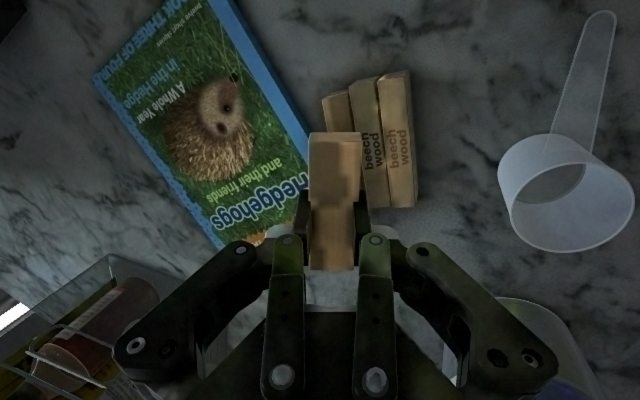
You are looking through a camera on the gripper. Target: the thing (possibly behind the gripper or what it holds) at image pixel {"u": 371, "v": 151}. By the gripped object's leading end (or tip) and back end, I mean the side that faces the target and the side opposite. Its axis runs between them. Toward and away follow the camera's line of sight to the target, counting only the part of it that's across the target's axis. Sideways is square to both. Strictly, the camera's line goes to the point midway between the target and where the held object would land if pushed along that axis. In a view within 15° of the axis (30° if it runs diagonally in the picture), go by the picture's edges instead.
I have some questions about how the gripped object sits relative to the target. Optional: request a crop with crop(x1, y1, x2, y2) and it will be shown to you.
crop(180, 20, 460, 300)
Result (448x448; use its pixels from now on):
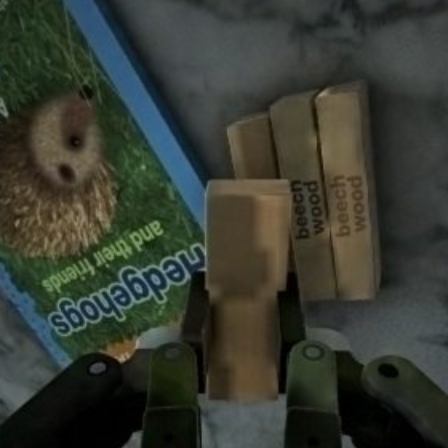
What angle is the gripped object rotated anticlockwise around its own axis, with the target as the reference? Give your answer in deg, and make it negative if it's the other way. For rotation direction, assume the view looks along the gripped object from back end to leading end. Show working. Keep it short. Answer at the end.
Across its leading end, its midline runs from (208, 285) to (281, 286)
Matched to the target, that would run from (209, 292) to (281, 279)
So it's rolled about 13° clockwise
Answer: -13
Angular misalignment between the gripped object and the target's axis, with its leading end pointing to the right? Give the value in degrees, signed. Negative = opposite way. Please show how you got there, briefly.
Leading end at (245, 286)
10 mm back along its center line: (245, 300)
If it were straight, that would be at (237, 299)
The difference has a component of 7.3 px to the right
At about 3.07 px/mm, that's 7.3 / 3.07 = 2.4 mm
Its back end leans asin(2.4 / 10) = 14° that way, so its leading end points to the left
Answer: -14
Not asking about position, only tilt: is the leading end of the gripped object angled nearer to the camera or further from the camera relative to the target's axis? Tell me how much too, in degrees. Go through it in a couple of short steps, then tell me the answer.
Leading end at (245, 286)
10 mm back along its center line: (245, 300)
If it were straight, that would be at (237, 299)
The difference has a component of 2.8 px nearer to the camera
At about 2.57 px/mm, that's 2.8 / 2.57 = 1.1 mm
Its back end leans asin(1.1 / 10) = 6° that way, so its leading end points further from the camera
Answer: 6° further
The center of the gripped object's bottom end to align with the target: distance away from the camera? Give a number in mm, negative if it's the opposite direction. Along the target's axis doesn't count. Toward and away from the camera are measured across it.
-24.6
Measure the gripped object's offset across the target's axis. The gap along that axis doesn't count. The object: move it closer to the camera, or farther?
Closer
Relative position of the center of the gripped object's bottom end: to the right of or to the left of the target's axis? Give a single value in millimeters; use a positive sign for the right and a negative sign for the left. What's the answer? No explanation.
-5.9
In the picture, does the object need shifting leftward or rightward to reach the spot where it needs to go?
It needs shifting rightward.
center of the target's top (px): (306, 209)
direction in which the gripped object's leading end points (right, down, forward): [0.04, -0.47, 0.88]
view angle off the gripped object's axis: 28°
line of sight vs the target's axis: 21°
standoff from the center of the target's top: 25.9 mm
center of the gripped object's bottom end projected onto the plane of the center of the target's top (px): (262, 255)
